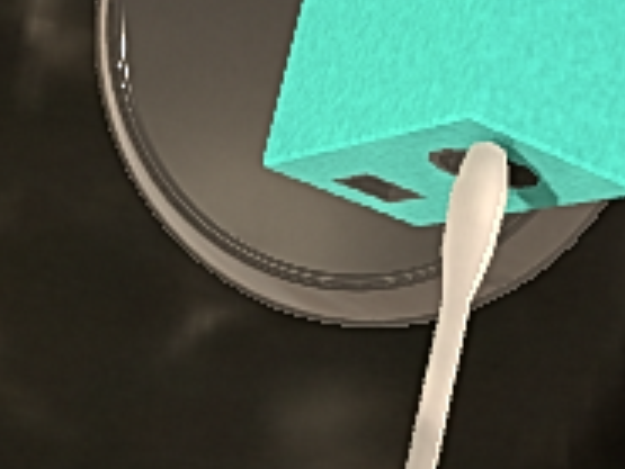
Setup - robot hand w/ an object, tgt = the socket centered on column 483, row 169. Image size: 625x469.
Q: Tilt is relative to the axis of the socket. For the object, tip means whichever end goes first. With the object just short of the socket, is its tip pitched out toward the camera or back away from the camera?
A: Back away from the camera
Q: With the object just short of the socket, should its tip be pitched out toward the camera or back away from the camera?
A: Out toward the camera
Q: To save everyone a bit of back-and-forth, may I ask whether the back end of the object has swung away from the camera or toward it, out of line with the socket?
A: Toward
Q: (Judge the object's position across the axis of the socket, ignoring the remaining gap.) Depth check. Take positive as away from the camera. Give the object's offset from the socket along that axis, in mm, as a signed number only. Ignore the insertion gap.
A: -9
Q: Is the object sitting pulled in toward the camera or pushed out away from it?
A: Pulled in toward the camera, 9 mm.
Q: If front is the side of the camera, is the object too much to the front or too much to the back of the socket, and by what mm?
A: Too much to the front, 9 mm.
